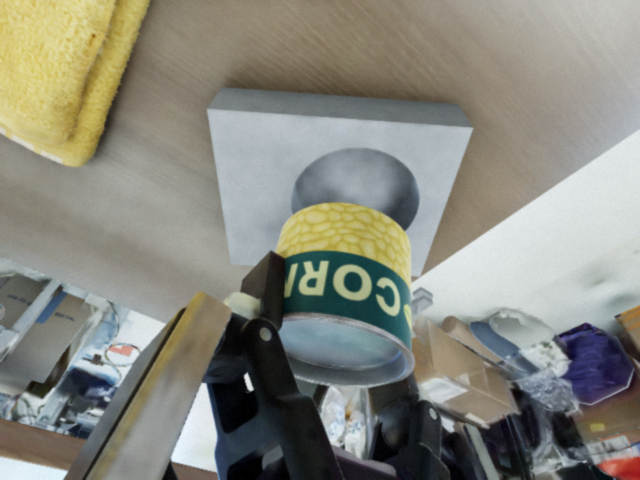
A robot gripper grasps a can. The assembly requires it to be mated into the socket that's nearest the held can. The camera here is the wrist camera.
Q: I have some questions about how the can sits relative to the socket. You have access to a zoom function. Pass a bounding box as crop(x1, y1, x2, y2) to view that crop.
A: crop(200, 60, 560, 420)
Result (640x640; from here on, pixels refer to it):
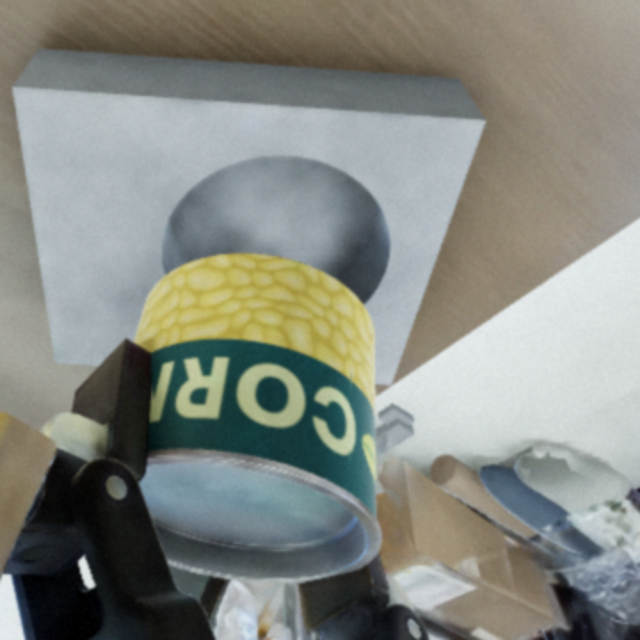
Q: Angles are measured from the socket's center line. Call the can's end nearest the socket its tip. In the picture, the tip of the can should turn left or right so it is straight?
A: left
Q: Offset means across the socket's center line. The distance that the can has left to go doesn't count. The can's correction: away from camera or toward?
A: Toward the camera.
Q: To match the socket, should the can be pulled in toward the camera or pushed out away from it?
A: Pulled in
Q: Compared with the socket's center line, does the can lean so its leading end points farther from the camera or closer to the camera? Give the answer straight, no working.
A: Closer
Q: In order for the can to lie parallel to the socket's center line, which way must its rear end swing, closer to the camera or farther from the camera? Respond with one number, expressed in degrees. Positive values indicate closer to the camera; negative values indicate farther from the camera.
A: 8
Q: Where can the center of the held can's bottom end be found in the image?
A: (256, 335)
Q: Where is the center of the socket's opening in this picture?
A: (274, 259)
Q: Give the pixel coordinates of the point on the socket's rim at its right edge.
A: (389, 254)
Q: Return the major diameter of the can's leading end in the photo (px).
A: 233
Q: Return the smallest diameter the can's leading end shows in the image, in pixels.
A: 146
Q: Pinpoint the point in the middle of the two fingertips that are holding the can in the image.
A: (225, 416)
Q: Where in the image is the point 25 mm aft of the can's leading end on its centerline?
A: (245, 412)
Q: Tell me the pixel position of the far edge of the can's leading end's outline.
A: (261, 399)
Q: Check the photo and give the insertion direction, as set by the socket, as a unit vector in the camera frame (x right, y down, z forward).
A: [0.04, -0.66, 0.75]
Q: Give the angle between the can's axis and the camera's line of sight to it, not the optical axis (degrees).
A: 51
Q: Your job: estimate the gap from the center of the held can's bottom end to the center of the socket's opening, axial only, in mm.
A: 25.3
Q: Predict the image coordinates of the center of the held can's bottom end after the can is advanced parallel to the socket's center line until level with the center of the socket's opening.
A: (255, 279)
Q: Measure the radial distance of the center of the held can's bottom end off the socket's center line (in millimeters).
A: 9.4
